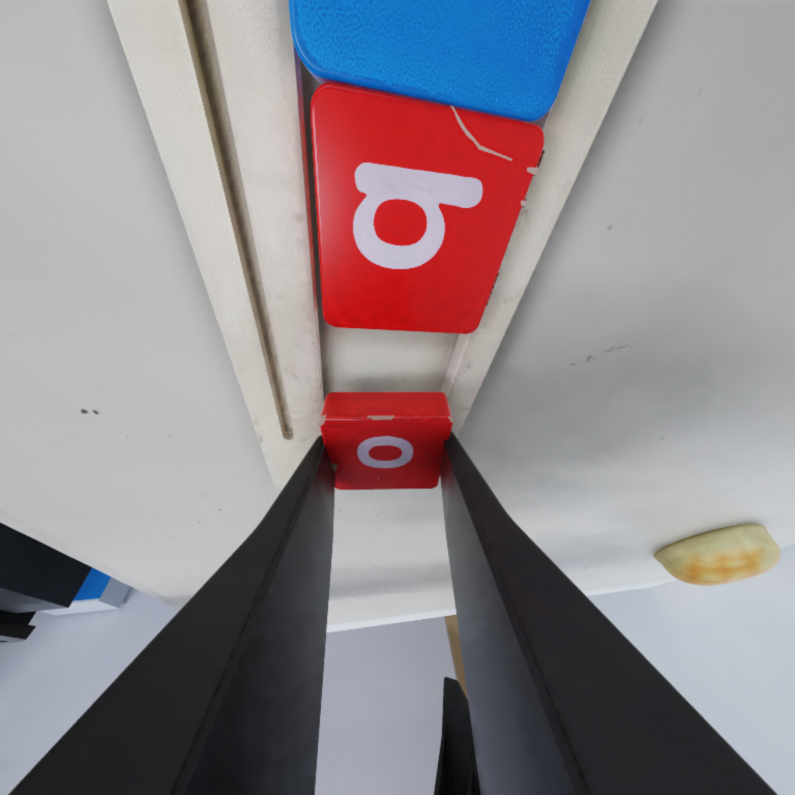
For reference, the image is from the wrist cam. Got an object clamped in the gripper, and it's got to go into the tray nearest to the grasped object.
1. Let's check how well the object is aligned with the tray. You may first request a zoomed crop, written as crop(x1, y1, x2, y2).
crop(190, 220, 550, 580)
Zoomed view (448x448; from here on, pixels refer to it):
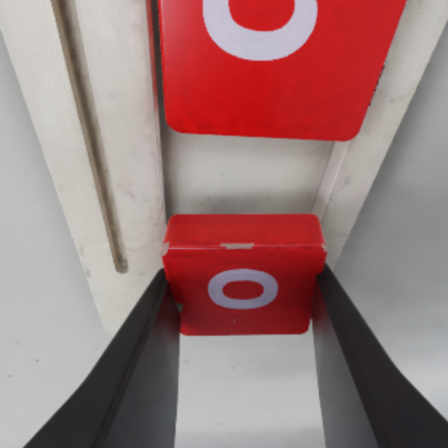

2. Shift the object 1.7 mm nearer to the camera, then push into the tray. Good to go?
Not yet. Swing the object's back end 5° to the right and 3° further from the camera, pivoting on its leading end. Turn it 6° clockwise, as seen from its back end. Then make that move, and push it straight in.

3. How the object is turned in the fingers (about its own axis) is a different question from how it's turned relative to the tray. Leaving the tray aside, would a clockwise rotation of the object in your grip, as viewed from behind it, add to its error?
Yes

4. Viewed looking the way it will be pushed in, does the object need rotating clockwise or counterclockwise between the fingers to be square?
counterclockwise

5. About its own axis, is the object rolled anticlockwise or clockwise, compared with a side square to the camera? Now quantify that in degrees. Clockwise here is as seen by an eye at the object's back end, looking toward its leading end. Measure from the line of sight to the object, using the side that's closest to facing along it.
0°
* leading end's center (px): [244, 264]
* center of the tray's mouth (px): [240, 250]
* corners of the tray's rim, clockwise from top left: [153, 106], [356, 120], [283, 322], [170, 328]
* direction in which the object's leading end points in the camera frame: [-0.04, -0.67, 0.74]
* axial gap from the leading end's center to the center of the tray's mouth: 2.8 mm
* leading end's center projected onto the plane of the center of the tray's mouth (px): [242, 255]
